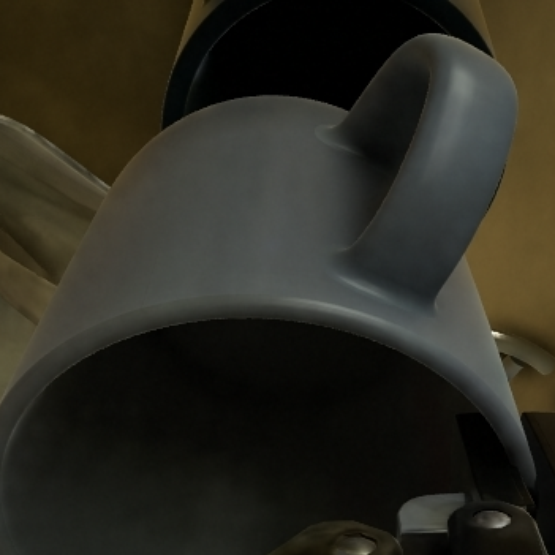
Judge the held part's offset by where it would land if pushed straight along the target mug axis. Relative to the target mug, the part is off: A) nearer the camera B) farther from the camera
A
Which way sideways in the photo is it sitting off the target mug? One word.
left
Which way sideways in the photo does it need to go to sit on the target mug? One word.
right
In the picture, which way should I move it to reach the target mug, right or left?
right
